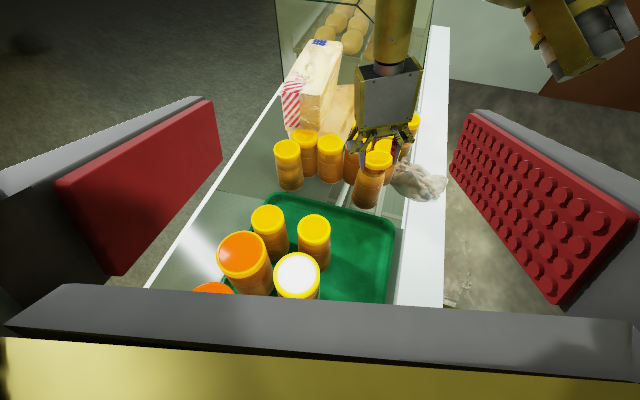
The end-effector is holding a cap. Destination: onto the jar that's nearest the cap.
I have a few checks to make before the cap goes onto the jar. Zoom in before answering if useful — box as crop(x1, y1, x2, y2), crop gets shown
crop(340, 120, 440, 220)
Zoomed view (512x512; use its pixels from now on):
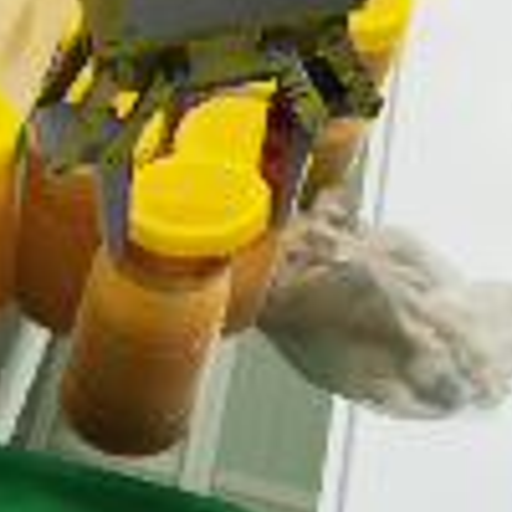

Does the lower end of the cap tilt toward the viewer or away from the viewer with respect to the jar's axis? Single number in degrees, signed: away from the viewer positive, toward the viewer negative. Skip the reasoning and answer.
-9

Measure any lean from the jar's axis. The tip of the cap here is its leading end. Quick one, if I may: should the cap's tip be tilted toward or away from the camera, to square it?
Away

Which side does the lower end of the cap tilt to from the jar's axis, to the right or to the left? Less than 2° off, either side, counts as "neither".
Right

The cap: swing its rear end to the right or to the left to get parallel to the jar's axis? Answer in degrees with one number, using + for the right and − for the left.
12

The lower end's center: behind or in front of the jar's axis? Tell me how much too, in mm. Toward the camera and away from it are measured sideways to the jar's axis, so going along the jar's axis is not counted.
Unclear from this view: probably between 2 mm in front and 11 mm behind. A closer look or another angle would help.

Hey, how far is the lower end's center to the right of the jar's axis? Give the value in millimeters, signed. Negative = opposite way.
6

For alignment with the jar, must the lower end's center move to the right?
No
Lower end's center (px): [193, 214]
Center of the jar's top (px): [171, 236]
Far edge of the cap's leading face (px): [206, 174]

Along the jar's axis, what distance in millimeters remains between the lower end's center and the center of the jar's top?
Hard to tell from this far: probably 0 to 56 mm. A closer look would help.
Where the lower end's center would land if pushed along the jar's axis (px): [187, 235]
